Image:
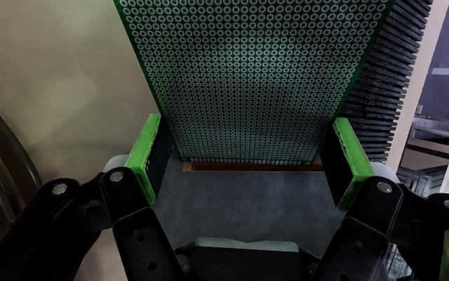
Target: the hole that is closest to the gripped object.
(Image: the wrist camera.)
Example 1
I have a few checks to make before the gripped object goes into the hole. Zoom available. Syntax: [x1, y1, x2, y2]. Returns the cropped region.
[100, 10, 360, 270]
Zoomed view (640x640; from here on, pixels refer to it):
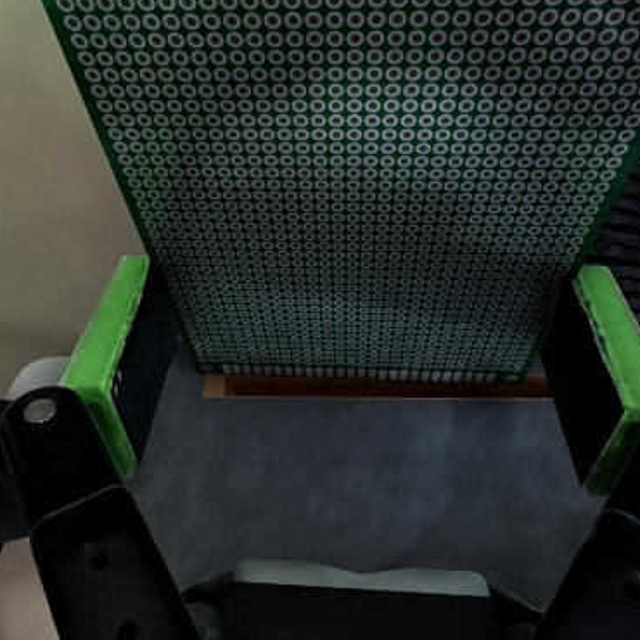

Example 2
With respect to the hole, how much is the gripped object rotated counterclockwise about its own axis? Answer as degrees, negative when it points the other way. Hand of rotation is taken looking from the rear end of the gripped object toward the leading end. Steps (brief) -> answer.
Across its leading end, its midline runs from (197, 371) to (521, 381)
Matched to the hole, that would run from (197, 374) to (520, 378)
So it's rolled about 1° clockwise
Final answer: -1

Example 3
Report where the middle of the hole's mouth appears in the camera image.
(394, 386)

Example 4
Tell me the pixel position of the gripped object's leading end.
(356, 376)

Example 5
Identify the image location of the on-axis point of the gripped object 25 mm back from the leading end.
(357, 321)

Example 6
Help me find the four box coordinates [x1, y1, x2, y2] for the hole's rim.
[223, 374, 573, 398]

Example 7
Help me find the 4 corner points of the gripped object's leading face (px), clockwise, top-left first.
(198, 368), (521, 378), (521, 384), (197, 373)

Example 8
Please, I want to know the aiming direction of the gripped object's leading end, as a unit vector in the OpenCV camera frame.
[0.05, 0.54, 0.84]

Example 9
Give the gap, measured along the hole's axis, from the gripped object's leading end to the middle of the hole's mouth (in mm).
1.5

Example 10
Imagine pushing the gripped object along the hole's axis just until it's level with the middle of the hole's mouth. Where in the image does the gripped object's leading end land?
(356, 379)

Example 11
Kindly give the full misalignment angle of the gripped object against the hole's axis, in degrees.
1
